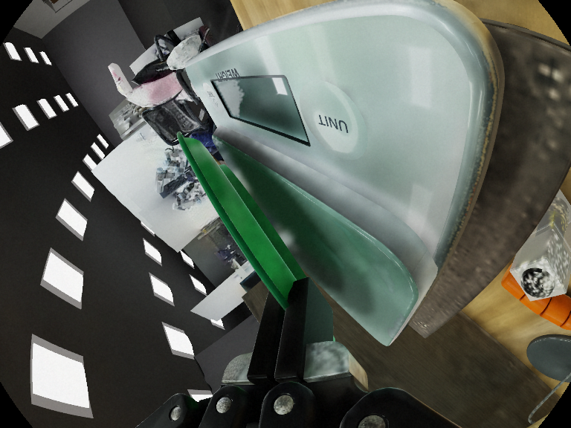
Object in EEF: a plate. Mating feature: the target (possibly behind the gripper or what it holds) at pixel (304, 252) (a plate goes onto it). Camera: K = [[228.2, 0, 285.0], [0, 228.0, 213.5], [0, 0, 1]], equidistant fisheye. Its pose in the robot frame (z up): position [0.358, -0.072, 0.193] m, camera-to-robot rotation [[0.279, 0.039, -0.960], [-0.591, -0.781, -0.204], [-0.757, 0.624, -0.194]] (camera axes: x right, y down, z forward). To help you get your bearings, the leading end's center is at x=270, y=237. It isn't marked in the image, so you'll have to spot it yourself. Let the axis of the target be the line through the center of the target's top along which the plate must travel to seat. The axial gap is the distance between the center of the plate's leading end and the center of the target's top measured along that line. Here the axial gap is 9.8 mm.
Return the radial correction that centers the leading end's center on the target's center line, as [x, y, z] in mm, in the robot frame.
[16.1, -18.2, 0.0]

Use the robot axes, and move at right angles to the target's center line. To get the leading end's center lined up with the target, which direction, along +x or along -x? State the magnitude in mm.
+x, 16 mm

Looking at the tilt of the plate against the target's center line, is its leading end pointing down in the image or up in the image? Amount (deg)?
down, 5°

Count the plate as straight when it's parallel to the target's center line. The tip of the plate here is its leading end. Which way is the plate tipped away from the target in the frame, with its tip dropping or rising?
dropping

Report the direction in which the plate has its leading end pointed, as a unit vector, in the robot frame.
[0.03, -0.09, -1.00]

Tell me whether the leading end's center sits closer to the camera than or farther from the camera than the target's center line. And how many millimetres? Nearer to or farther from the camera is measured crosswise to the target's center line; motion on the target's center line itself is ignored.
Hard to tell from this view: probably between 6 mm farther and 23 mm farther. I'd look again from closer, or from another side.

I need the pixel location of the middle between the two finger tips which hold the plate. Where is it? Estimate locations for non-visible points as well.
x=300, y=299

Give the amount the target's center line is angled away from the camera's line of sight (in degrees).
82°

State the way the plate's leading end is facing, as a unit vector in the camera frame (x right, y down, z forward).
[0.81, -0.55, 0.18]

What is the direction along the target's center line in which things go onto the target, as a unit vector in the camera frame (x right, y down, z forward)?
[0.76, -0.62, 0.19]

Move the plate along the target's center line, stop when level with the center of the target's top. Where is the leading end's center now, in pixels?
x=280, y=228
